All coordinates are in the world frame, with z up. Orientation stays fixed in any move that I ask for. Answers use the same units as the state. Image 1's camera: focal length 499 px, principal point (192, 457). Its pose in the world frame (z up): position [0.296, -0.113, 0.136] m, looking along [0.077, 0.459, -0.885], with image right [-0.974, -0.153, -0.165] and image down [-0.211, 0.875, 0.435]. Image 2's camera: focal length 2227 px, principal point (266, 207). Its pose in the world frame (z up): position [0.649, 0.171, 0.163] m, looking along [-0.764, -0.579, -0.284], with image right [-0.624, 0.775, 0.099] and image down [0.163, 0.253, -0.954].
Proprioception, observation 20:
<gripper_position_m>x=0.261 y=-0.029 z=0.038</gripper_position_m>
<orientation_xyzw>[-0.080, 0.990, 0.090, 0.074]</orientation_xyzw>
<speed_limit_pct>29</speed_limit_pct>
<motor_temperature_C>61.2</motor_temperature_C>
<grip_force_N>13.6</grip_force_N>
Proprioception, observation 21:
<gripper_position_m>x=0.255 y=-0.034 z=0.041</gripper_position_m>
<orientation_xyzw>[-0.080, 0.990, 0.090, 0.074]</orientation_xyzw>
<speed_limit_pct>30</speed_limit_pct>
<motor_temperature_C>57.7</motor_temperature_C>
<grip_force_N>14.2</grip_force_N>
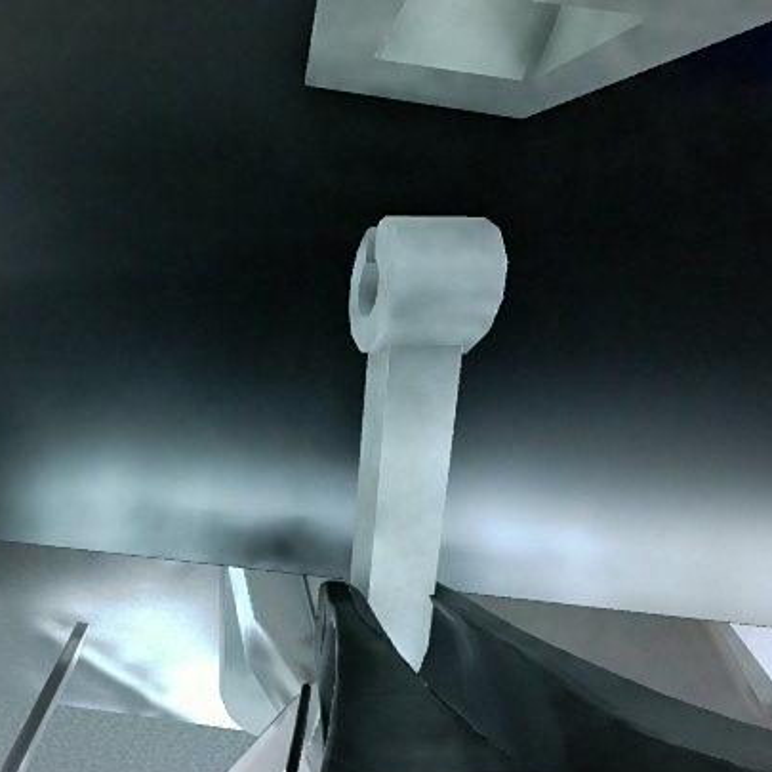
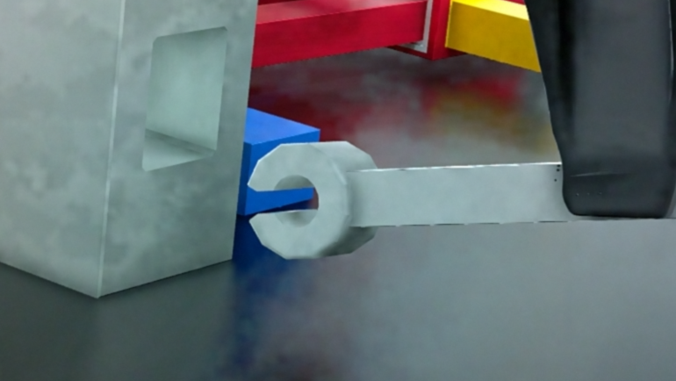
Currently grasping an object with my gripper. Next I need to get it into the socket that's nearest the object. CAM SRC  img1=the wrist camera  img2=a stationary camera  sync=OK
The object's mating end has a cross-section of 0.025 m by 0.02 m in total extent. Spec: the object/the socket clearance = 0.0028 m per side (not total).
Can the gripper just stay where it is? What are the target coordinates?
x=0.255 y=-0.034 z=0.041

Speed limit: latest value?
30%
